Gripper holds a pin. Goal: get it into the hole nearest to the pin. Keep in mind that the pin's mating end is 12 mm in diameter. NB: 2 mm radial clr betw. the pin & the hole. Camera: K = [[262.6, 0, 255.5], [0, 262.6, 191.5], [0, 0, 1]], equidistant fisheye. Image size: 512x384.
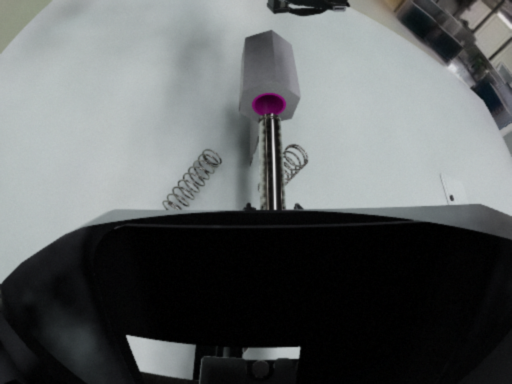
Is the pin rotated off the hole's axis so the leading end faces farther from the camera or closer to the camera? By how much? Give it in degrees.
4 degrees closer
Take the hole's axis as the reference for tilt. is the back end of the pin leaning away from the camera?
yes
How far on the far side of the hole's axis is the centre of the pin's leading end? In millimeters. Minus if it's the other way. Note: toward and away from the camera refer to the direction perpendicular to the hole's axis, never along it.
3.8
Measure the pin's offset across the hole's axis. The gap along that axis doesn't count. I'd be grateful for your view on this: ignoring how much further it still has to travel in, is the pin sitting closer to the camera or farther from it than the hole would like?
farther
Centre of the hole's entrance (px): (269, 105)
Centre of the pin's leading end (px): (269, 119)
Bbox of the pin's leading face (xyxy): [258, 112, 280, 125]
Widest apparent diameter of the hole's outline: 29 px
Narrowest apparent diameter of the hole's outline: 20 px
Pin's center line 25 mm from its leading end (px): (271, 159)
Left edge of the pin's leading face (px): (258, 119)
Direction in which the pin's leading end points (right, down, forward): [-0.01, -0.93, 0.36]
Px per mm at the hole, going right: 1.8
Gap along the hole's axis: 7.2 mm
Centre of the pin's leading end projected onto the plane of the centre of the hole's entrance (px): (269, 109)
